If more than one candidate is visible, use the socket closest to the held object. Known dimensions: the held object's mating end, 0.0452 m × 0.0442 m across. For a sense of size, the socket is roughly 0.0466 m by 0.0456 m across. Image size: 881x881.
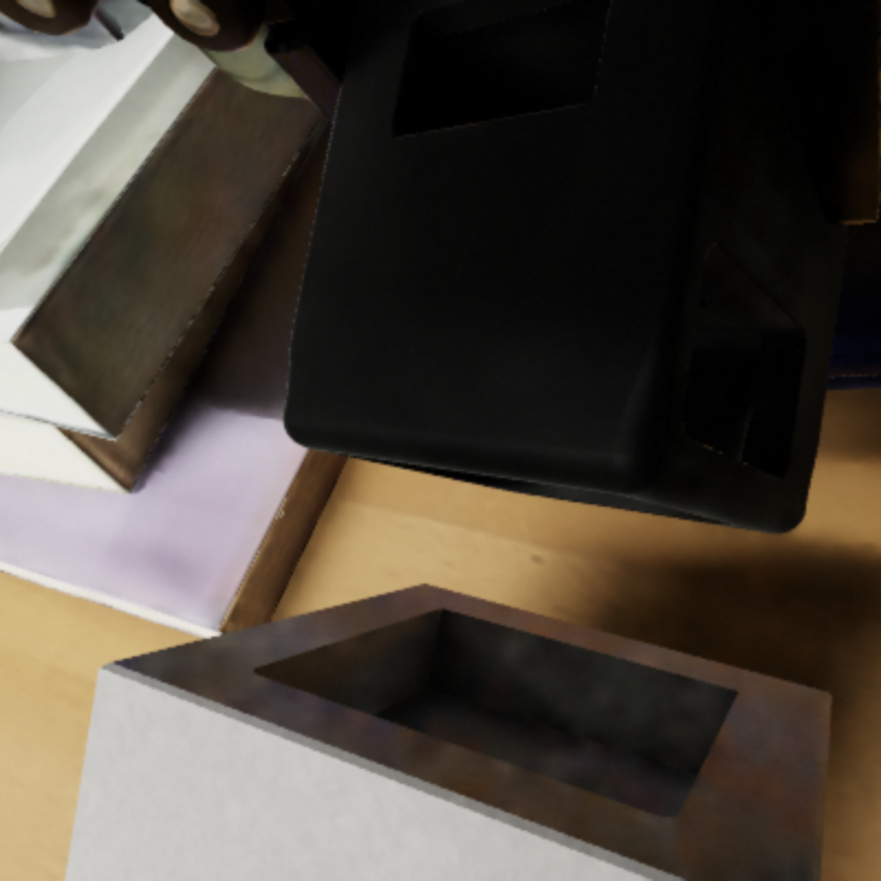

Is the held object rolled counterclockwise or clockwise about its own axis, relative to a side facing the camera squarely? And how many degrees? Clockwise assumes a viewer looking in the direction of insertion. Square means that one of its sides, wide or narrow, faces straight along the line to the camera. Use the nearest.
Clockwise, 33°
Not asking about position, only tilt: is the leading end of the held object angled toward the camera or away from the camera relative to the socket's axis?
Toward
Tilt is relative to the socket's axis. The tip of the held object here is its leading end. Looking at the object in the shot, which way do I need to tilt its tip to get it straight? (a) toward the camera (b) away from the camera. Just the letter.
b
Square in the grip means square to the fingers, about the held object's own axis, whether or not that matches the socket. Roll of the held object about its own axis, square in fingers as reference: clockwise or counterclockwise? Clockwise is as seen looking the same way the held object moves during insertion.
Clockwise
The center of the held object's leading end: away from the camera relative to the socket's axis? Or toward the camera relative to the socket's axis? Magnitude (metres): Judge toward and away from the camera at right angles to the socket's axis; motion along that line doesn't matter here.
Toward, 0.007 m
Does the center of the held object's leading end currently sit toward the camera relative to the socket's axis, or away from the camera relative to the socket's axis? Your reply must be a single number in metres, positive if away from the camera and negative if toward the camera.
-0.007
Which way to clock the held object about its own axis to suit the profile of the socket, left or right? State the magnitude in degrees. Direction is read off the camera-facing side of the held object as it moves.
Right, 13°
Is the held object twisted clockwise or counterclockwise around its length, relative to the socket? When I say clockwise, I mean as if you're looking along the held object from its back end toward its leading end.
Clockwise
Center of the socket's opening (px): [522, 682]
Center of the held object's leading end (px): [549, 492]
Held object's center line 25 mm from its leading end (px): [586, 279]
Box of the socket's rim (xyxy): [246, 608, 739, 821]
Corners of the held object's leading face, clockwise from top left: [271, 441], [639, 495], [800, 538], [504, 491]
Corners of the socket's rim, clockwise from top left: [246, 671], [441, 608], [739, 691], [674, 821]
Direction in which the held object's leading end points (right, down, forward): [-0.17, 0.98, -0.09]
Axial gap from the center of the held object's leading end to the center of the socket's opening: 0.024 m
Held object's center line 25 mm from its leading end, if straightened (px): [587, 273]
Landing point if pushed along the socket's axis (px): [513, 700]
